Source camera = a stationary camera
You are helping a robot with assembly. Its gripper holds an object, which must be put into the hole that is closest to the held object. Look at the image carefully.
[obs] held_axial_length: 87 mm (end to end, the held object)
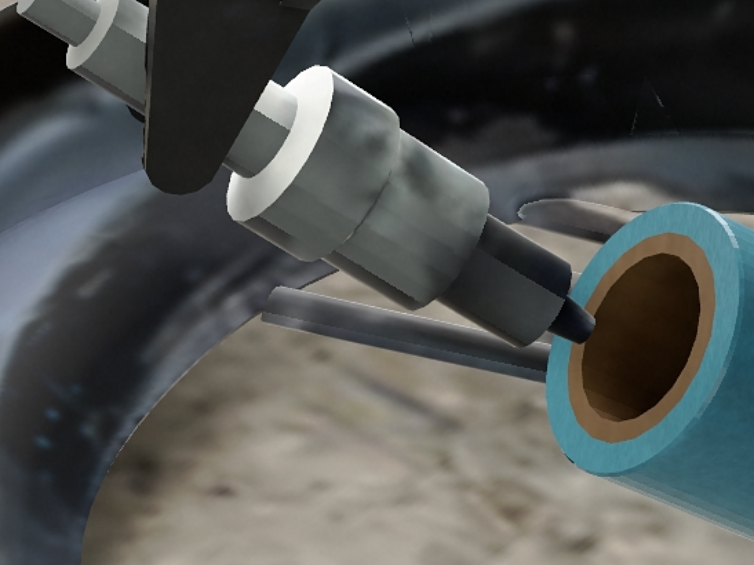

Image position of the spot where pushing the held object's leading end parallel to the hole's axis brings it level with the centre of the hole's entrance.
(617, 345)
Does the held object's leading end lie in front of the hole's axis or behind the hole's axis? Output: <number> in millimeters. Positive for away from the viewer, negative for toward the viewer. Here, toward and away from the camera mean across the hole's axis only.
+4
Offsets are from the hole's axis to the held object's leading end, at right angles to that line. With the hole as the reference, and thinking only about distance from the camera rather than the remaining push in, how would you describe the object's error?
Further from the camera than the target
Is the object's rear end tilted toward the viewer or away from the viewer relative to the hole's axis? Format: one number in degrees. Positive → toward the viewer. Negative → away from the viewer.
-7
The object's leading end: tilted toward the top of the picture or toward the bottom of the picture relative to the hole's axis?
down
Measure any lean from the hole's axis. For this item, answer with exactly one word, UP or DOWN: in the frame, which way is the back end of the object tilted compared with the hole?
UP
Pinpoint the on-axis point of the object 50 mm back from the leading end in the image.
(277, 141)
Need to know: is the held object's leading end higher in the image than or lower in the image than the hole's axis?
lower
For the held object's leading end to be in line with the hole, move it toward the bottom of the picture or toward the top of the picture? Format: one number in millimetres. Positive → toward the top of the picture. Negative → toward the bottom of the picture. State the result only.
+2
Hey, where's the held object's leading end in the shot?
(585, 330)
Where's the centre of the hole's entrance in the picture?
(640, 337)
